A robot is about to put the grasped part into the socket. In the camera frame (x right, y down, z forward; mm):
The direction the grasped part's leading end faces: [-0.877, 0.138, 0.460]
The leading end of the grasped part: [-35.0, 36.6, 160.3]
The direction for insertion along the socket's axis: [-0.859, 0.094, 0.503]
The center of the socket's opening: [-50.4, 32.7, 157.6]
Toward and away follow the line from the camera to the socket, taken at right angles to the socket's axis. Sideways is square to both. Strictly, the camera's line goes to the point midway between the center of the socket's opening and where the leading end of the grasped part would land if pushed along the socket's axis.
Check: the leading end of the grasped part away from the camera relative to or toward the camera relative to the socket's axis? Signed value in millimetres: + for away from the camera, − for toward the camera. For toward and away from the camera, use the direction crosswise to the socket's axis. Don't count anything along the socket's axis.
10.9
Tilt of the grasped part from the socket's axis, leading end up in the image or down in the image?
Down
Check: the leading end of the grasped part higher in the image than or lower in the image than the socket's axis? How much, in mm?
3.0 mm lower
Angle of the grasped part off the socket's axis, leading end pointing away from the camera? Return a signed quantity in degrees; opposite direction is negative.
-2
